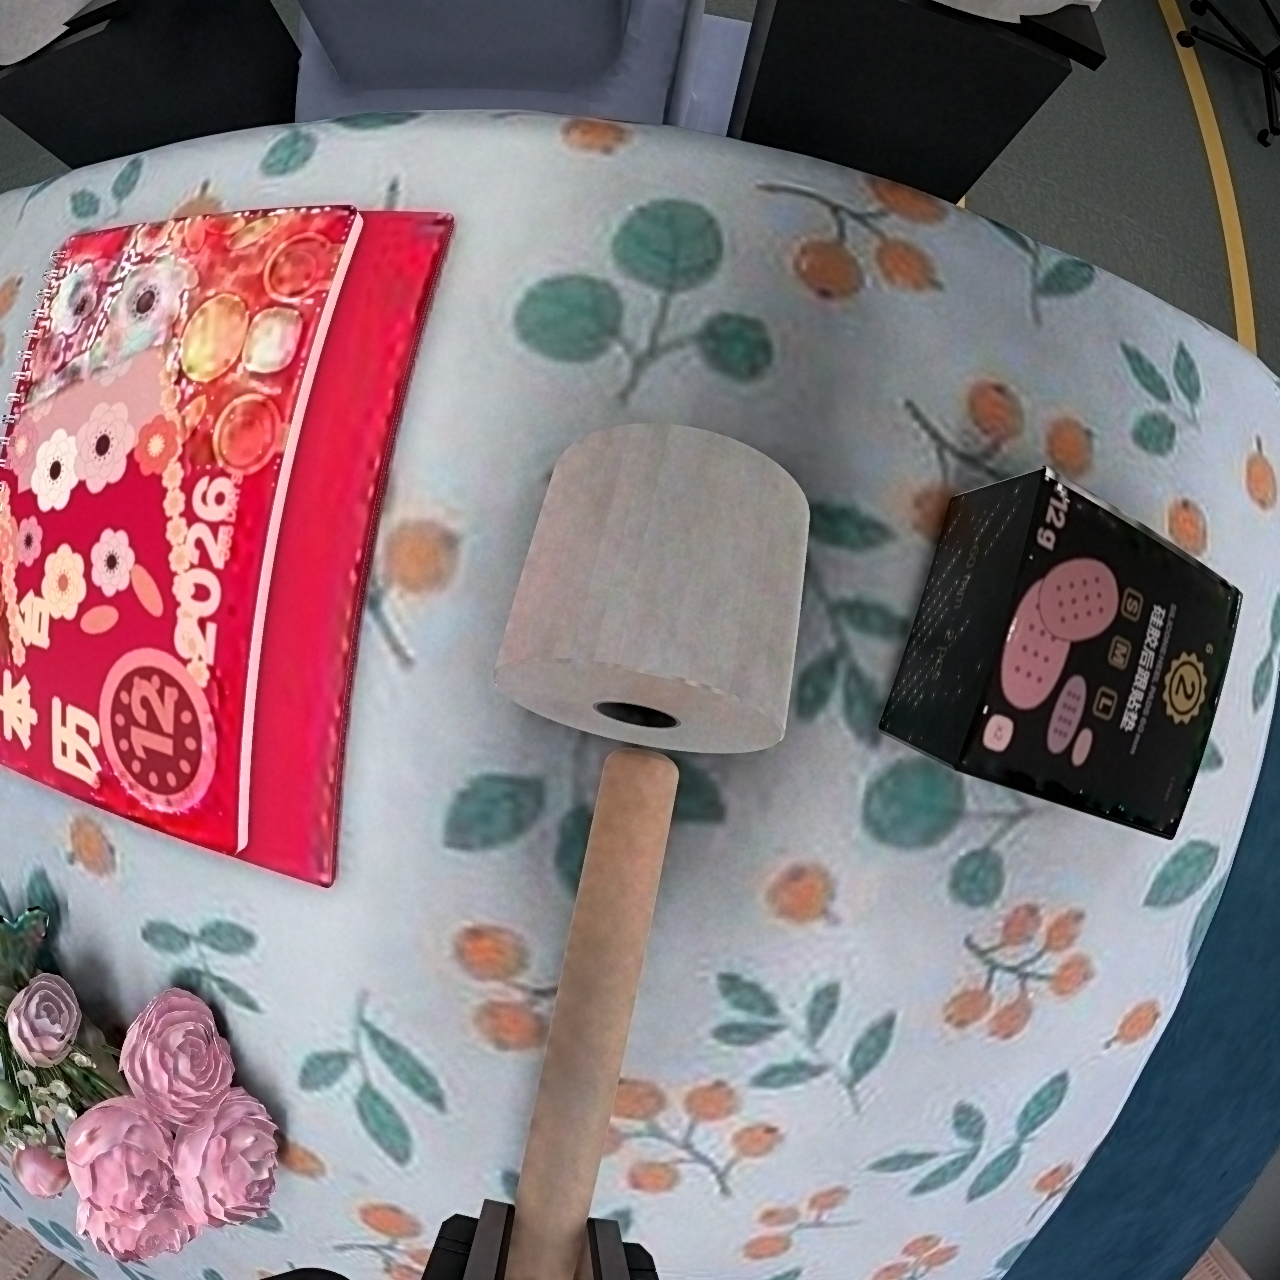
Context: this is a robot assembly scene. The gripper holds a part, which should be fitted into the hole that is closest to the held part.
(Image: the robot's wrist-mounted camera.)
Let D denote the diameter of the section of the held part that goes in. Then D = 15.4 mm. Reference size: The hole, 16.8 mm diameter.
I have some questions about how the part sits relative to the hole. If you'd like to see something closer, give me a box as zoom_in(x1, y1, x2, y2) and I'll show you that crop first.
zoom_in(470, 630, 800, 960)
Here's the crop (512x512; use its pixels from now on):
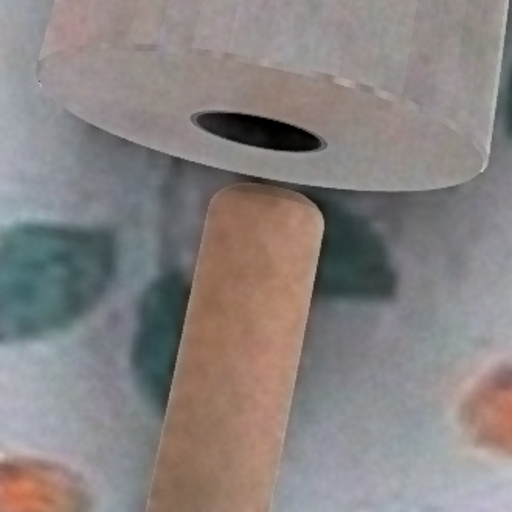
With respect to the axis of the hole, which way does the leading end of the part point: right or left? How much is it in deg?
Left, 1°
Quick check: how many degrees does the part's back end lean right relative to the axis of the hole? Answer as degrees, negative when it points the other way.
+1
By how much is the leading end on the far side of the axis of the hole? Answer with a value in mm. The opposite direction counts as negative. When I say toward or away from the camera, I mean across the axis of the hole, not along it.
+3
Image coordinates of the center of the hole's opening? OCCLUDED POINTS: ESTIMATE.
(258,132)
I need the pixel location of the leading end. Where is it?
(272,186)
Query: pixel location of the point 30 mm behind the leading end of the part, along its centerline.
(228,408)
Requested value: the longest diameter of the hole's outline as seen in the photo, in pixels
128 px
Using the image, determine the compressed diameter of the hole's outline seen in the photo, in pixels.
30 px
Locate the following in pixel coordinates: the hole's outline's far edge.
(256,146)
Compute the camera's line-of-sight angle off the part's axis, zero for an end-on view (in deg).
79°
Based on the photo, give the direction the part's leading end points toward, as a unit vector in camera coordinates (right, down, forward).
[0.19, -0.92, 0.34]
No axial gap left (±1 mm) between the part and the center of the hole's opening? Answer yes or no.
No
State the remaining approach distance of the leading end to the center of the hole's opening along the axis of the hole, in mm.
6 mm
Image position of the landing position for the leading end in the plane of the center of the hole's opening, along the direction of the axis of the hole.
(281,142)
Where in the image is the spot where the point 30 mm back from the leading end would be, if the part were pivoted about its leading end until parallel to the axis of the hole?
(226,408)
